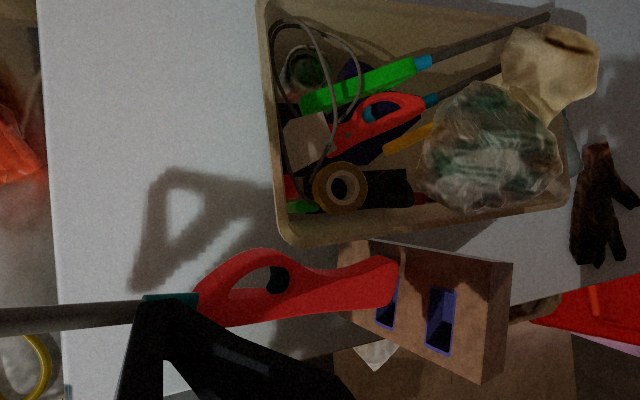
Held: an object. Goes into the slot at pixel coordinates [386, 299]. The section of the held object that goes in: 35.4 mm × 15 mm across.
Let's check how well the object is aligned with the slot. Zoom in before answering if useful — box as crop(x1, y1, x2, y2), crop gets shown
crop(230, 170, 460, 400)
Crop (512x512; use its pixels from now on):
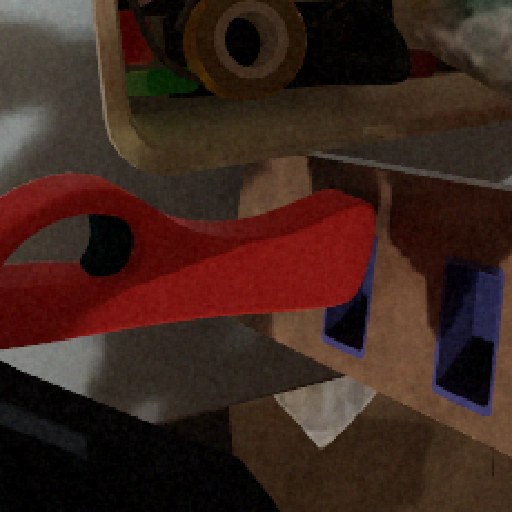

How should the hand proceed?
Roll the object 7° counterclockwise, as seen from its tail end. Move the object 14.5 mm down in the image and 5.4 mm away from the camera. Then slide it straight in.
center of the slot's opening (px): (348, 289)
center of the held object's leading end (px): (355, 244)
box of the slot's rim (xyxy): [323, 230, 374, 352]
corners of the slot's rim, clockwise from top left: (336, 230), (374, 241), (361, 352), (323, 335)
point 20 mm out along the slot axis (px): (310, 293)
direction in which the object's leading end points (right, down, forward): [0.76, 0.14, 0.64]
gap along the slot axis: 0.2 mm
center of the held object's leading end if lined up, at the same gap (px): (348, 289)
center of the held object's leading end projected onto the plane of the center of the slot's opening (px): (355, 244)
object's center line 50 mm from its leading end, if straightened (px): (252, 248)
